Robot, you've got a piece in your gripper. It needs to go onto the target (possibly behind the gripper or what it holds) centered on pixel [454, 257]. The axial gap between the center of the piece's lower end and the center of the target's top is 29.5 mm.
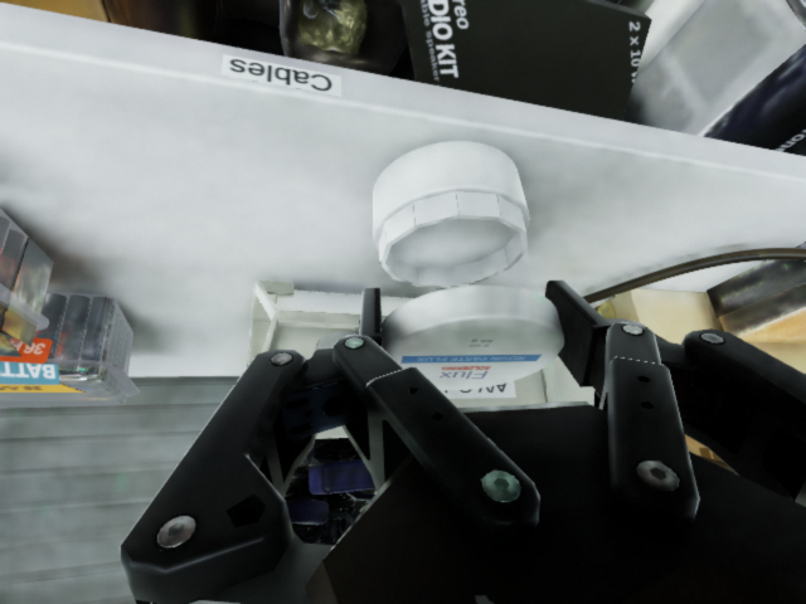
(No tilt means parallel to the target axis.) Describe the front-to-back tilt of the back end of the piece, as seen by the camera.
Leaning toward the camera
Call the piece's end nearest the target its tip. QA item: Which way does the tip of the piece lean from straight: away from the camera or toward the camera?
The tip leans 7° away from the camera.
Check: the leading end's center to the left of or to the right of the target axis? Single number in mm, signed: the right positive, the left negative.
+0.7
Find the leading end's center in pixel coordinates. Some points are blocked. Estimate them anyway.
(466, 329)
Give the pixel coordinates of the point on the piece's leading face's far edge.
(470, 361)
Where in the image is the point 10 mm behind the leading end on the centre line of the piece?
(469, 354)
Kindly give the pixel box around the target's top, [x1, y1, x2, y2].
[381, 215, 528, 287]
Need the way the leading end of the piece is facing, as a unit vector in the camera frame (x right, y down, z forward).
[-0.06, -0.86, 0.50]
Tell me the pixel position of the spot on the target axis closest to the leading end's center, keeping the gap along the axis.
(464, 328)
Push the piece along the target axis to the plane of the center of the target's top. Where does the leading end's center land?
(456, 257)
